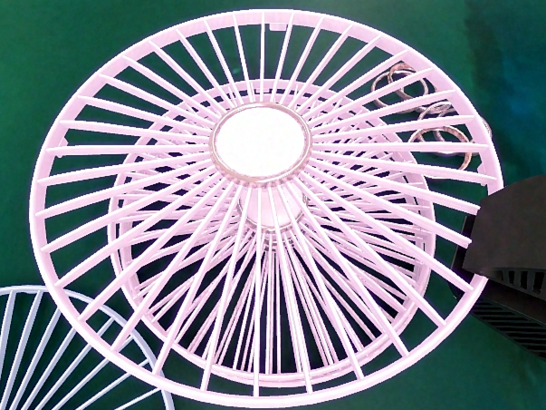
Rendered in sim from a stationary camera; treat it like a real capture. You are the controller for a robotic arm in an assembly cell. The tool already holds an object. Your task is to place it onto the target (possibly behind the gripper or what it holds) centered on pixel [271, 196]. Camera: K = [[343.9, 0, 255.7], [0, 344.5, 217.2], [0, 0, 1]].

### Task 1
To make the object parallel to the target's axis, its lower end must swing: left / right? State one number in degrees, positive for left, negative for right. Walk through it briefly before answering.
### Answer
Lower end at (261, 163)
10 mm back along its center line: (260, 143)
If it were straight, that would be at (262, 145)
The difference has a component of 1.8 px left
At about 3.28 px/mm, that's 1.8 / 3.28 = 0.5 mm
Its top leans asin(0.5 / 10) = 3° that way, so its lower end points right
Answer: 3

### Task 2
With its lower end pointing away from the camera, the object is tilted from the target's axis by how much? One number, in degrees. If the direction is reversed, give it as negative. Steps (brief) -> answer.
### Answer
Lower end at (261, 163)
10 mm back along its center line: (260, 143)
If it were straight, that would be at (262, 145)
The difference has a component of 2.0 px away from the camera
At about 2.75 px/mm, that's 2.0 / 2.75 = 0.7 mm
Its top leans asin(0.7 / 10) = 4° that way, so its lower end points toward the camera
Answer: -4

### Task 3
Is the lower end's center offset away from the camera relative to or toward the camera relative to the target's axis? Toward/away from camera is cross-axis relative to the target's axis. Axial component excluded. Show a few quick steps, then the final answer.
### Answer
Lower end at (261, 163), target at (271, 196)
Gap along the axis ≈ 33.2 mm
Pushed straight on, it lands at (259, 205)
Its miss has a component of 9.8 px toward the camera
Scale that way ≈ 2.14 px/mm
Offset = 9.8 / 2.14 = 4.6 mm
Answer: toward
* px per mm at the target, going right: 2.4
